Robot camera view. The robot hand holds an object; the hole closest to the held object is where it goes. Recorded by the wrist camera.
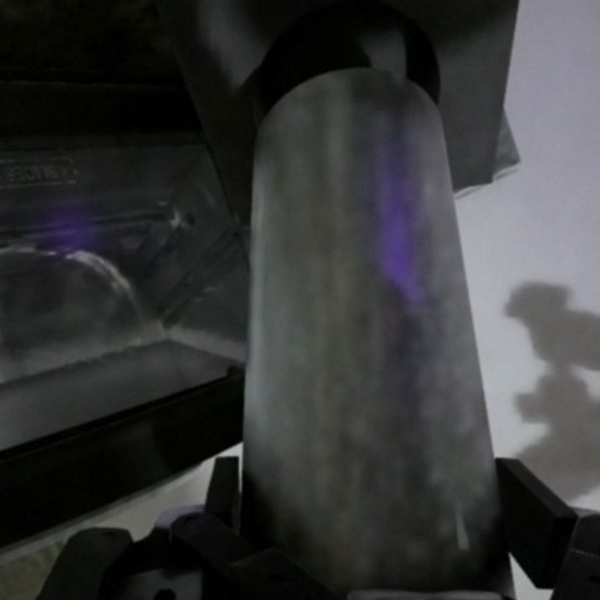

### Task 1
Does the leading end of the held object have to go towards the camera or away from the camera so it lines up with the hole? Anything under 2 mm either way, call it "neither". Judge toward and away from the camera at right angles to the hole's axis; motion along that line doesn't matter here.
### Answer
Towards

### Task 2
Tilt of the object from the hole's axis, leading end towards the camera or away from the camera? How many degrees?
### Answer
9 degrees towards

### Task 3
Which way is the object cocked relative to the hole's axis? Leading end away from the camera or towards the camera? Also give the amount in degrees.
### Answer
9 degrees towards

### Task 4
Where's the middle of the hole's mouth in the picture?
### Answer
(344, 107)

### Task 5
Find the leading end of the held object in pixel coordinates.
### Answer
(346, 153)

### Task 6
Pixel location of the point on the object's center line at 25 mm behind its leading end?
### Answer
(349, 208)

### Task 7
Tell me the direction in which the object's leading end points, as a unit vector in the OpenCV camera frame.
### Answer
[0.00, -0.96, 0.29]

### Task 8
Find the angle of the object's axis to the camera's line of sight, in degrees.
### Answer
46

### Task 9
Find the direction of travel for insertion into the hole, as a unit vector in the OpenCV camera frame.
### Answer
[0.03, -0.90, 0.43]

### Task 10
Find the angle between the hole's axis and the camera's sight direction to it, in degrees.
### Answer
33

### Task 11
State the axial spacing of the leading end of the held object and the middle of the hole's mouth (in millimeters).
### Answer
23.3

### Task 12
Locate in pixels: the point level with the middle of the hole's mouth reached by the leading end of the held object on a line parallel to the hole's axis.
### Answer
(344, 114)

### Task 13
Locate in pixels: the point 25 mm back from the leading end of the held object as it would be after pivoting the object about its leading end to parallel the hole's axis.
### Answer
(348, 200)
